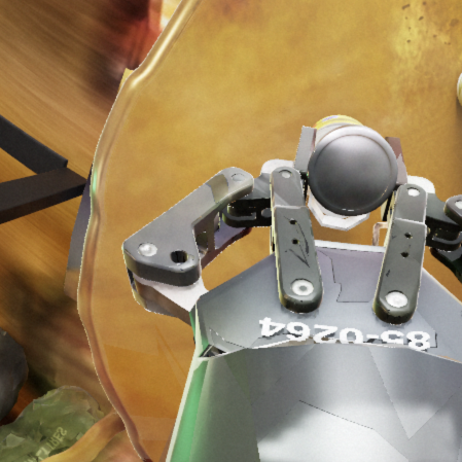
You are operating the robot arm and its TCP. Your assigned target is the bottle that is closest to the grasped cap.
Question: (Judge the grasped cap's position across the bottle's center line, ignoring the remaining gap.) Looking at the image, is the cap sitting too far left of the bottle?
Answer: No
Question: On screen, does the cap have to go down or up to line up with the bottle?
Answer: Down
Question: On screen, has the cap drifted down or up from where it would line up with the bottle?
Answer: Up
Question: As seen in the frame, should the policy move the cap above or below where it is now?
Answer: Below
